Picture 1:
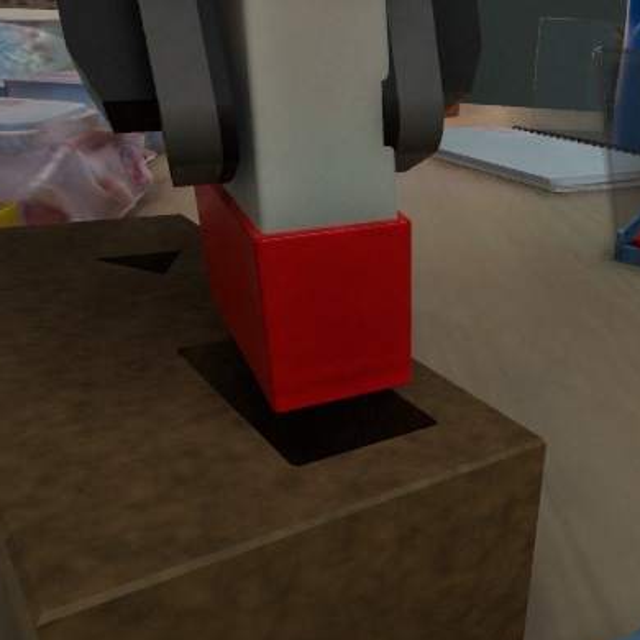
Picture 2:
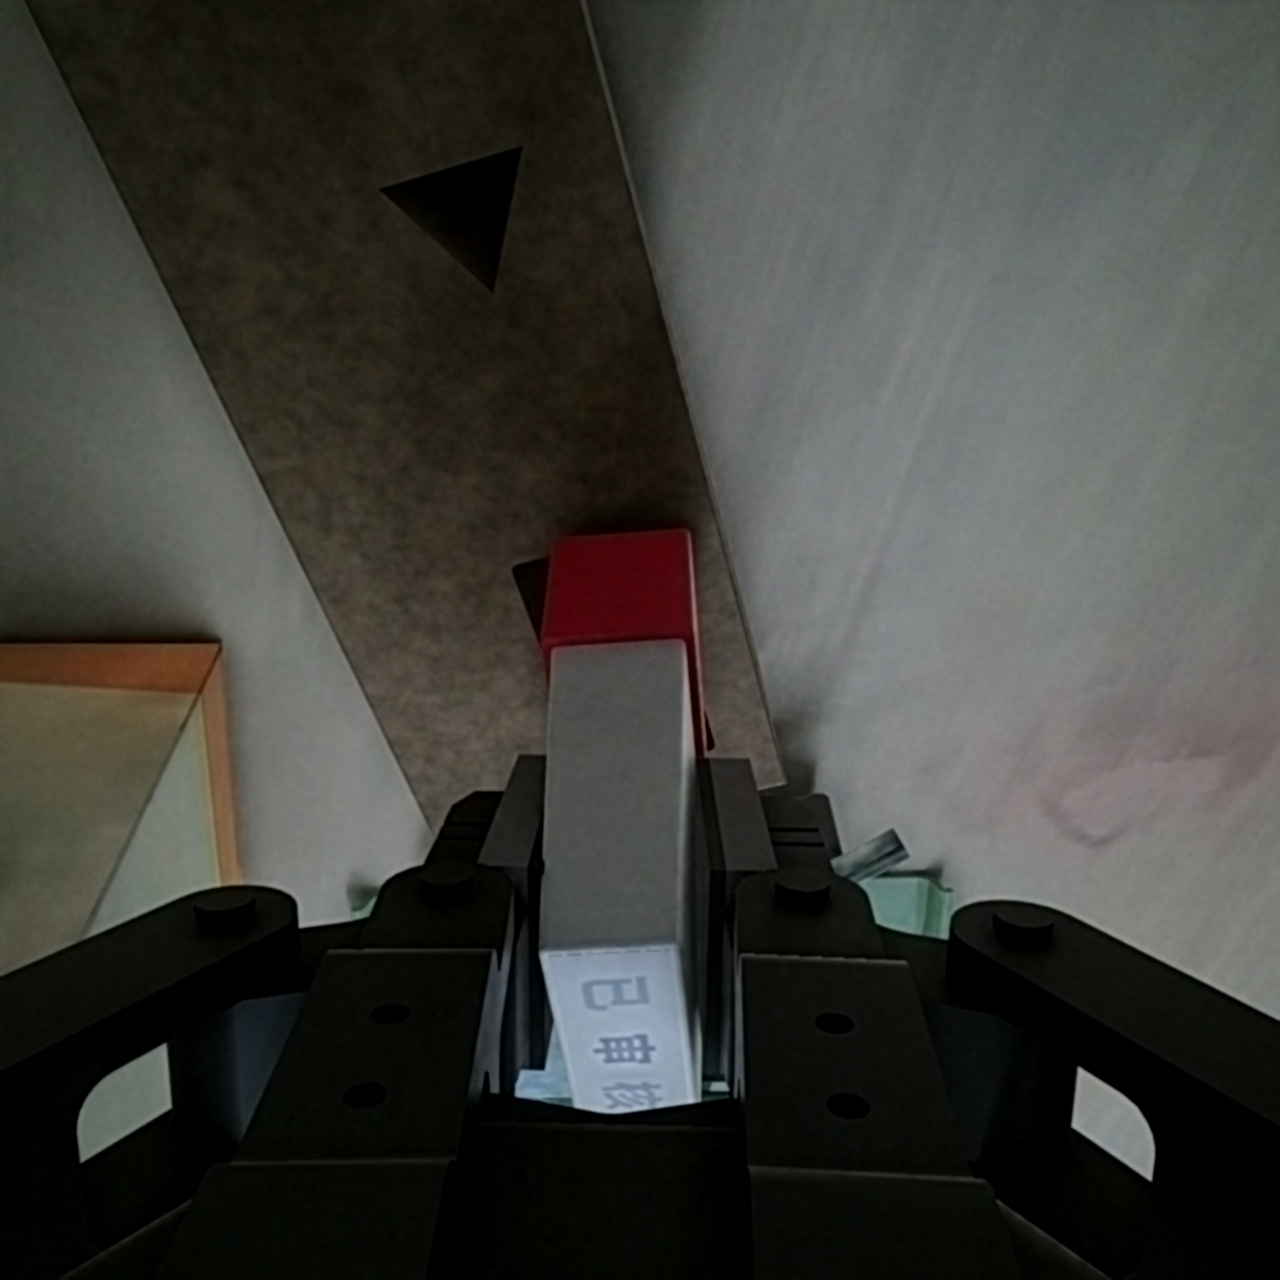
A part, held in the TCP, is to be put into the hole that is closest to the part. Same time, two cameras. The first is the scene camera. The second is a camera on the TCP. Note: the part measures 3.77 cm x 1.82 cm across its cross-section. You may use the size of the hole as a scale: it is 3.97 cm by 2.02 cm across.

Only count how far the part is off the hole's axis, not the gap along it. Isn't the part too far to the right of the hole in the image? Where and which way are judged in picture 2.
Yes
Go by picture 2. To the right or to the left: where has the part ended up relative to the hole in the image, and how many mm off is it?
To the right, 2 mm
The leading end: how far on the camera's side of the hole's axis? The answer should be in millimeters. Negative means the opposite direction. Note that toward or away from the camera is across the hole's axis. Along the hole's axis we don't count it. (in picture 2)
6
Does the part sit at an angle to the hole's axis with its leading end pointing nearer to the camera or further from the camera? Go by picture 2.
Nearer
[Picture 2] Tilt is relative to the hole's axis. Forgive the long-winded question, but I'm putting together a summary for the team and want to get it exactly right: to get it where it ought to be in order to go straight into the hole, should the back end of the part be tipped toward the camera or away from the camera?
Toward
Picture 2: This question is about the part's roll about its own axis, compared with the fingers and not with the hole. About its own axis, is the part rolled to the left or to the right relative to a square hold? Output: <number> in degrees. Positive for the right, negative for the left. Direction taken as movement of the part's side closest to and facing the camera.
-6
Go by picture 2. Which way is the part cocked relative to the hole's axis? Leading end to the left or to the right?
Right
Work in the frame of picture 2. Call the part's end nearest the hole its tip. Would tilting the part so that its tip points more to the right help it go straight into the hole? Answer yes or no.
no
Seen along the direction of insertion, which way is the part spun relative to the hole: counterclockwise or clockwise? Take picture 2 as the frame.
It's spun clockwise.
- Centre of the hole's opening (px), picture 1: (297, 383)
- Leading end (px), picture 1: (302, 335)
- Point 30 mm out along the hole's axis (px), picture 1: (287, 159)
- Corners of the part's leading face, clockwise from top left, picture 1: (210, 294), (322, 278), (414, 384), (275, 415)
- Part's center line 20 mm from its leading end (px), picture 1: (290, 197)
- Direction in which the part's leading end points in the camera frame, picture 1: [-0.06, 0.85, 0.52]
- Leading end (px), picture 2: (633, 644)
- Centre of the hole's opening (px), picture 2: (618, 662)
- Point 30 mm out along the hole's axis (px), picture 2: (626, 796)
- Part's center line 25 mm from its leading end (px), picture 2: (631, 769)
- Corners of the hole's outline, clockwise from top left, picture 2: (509, 566), (650, 529), (716, 749), (590, 779)
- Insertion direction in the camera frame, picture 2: [-0.05, -0.54, 0.84]
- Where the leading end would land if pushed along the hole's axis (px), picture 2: (632, 626)
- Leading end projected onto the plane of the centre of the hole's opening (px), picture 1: (304, 364)
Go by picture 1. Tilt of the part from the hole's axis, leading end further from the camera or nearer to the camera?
Further
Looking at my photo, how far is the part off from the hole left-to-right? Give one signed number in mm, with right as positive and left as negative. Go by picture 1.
+1 mm
